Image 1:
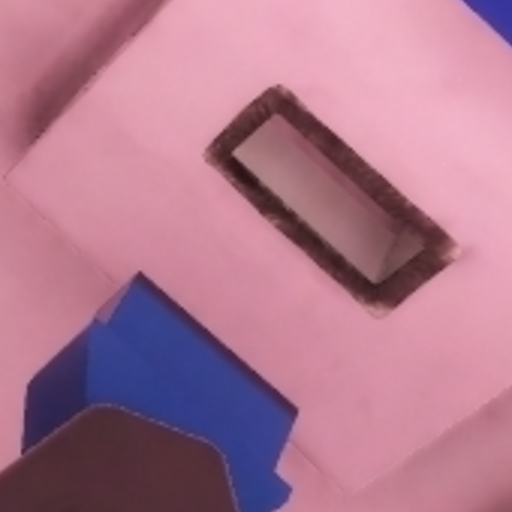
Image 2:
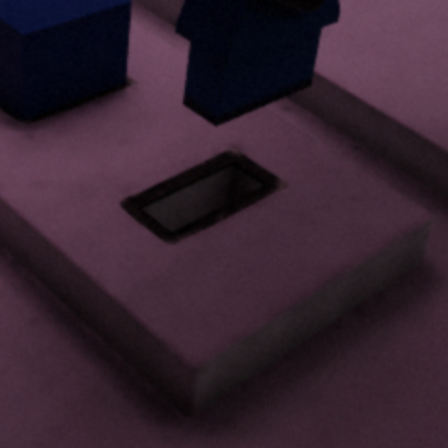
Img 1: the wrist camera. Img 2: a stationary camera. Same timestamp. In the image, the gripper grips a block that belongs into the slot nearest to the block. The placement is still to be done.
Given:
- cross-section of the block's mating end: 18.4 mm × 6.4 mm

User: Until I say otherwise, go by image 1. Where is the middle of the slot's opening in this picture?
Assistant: (326, 202)
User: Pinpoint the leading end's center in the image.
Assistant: (197, 359)
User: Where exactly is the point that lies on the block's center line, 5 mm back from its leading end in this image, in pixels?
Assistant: (180, 392)
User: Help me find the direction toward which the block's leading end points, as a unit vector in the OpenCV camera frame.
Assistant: [0.38, -0.47, 0.80]
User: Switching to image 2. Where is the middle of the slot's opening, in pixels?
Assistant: (204, 194)
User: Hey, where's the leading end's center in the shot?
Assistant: (248, 94)
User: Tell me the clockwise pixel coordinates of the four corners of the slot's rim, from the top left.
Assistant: (138, 206), (234, 160), (267, 183), (171, 232)
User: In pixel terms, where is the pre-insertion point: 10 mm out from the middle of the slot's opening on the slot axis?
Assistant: (211, 139)
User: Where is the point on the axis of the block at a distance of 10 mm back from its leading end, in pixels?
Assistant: (259, 29)
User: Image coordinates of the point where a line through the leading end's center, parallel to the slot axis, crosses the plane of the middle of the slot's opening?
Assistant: (231, 223)
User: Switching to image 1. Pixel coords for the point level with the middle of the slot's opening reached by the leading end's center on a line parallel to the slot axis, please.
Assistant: (267, 234)
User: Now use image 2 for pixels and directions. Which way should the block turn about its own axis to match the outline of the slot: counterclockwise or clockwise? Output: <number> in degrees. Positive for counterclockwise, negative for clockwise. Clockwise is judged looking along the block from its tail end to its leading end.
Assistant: -1
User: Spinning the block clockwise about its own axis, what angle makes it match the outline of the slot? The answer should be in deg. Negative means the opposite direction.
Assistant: 1
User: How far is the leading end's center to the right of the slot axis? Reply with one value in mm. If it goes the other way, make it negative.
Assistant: 4.4
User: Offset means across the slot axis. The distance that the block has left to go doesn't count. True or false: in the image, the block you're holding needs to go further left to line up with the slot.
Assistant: True
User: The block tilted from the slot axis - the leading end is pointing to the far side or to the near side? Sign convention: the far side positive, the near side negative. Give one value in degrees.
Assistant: -1
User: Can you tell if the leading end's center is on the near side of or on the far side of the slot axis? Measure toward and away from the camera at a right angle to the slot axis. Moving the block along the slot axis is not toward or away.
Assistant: near side
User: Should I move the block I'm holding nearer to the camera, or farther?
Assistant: I should move it farther.
